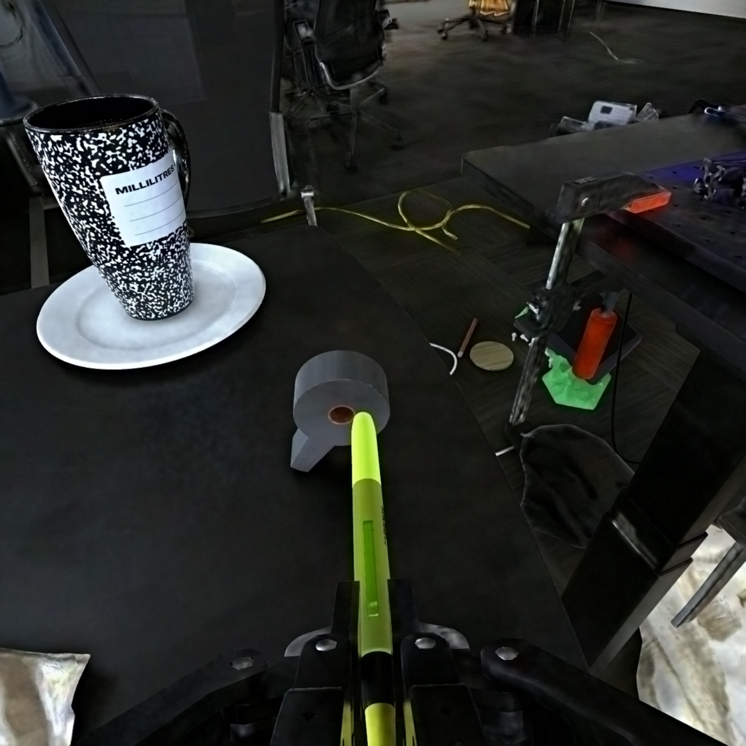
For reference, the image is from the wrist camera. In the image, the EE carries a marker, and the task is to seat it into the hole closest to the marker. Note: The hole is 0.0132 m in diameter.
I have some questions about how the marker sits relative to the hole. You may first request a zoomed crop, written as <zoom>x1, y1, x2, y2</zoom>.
<zoom>270, 350, 470, 550</zoom>
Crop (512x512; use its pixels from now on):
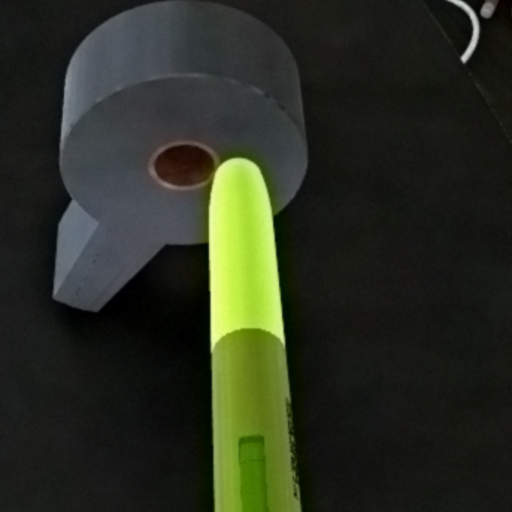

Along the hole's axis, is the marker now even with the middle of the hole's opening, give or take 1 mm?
No

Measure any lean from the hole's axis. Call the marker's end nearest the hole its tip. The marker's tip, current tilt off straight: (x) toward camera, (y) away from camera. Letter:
y

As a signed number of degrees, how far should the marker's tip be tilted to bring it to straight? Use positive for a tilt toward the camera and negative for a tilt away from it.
+11°

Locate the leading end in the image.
(238, 173)

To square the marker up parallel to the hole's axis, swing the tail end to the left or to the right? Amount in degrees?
0°

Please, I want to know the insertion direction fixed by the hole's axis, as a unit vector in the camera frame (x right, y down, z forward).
[-0.06, -0.67, 0.74]

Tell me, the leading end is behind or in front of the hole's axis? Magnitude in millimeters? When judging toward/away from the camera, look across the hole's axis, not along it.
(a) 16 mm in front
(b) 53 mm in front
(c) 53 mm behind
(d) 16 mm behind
a

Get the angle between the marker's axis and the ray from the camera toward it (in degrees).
36°

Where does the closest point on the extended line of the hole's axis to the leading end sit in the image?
(185, 228)

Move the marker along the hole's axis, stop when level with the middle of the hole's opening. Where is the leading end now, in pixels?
(234, 111)

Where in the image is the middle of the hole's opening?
(184, 165)

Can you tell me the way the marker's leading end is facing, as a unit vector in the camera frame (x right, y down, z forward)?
[-0.05, -0.52, 0.85]

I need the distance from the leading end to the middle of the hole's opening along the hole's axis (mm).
18 mm
